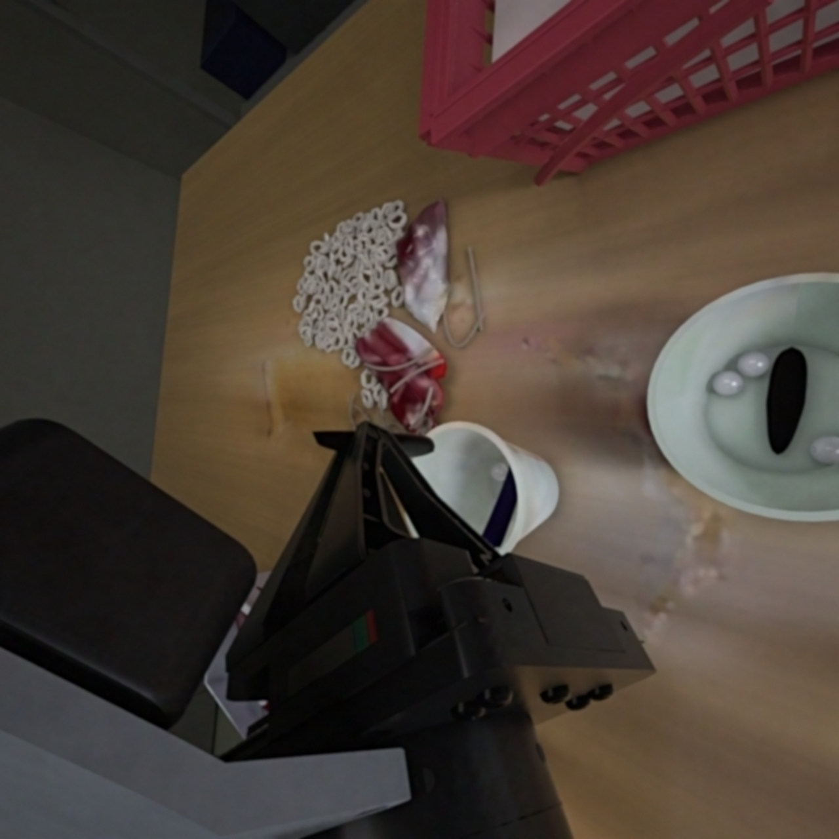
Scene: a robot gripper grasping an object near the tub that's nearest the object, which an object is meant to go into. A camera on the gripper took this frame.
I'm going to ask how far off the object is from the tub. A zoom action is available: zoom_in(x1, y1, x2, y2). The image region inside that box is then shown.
zoom_in(300, 260, 700, 660)
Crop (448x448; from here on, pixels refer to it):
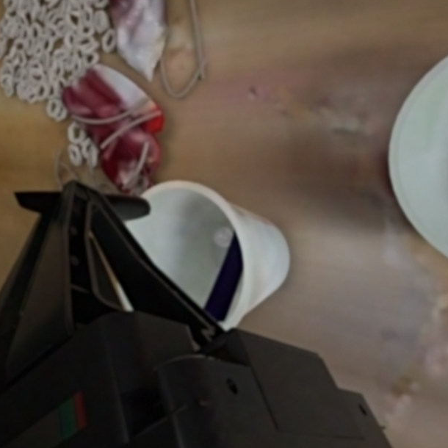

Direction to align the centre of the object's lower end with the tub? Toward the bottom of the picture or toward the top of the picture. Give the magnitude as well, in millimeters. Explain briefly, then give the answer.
Leading end at (146, 210), tub at (174, 263)
Gap along the axis ≈ 9.8 mm
Pushed straight in, it lands at (159, 210)
Its miss has a component of 53.3 px toward the top of the picture
Scale that way ≈ 2.21 px/mm
Offset = 53.3 / 2.21 = 24.1 mm
Final answer: Down, 24.1 mm

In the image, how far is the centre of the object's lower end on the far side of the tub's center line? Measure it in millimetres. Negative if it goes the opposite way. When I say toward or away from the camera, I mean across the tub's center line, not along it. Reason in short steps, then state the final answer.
Leading end at (146, 210), tub at (174, 263)
Gap along the axis ≈ 9.8 mm
Pushed straight in, it lands at (159, 210)
Its miss has a component of 13.1 px further from the camera
Scale that way ≈ 1.76 px/mm
Offset = 13.1 / 1.76 = 7.4 mm
Final answer: 7.4

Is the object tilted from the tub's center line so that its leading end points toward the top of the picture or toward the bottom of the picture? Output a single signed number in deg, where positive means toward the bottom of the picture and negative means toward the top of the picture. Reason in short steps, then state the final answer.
Leading end at (146, 210)
50 mm back along its center line: (69, 204)
If it were straight, that would be at (60, 206)
The difference has a component of 0.9 px toward the top of the picture
At about 2.75 px/mm, that's 0.9 / 2.75 = 0.3 mm
Its rear end leans asin(0.3 / 50) = 0° that way
Final answer: 0

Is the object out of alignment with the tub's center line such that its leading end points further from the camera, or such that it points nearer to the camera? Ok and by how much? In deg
Further, 6 degrees

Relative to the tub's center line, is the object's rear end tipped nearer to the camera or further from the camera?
Nearer
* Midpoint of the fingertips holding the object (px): (67, 205)
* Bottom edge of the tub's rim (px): (178, 342)
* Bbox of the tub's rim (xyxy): [119, 187, 244, 342]
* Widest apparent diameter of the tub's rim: 156 px
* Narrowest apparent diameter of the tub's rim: 124 px
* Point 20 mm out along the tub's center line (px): (146, 266)
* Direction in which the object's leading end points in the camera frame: [0.58, 0.09, 0.81]
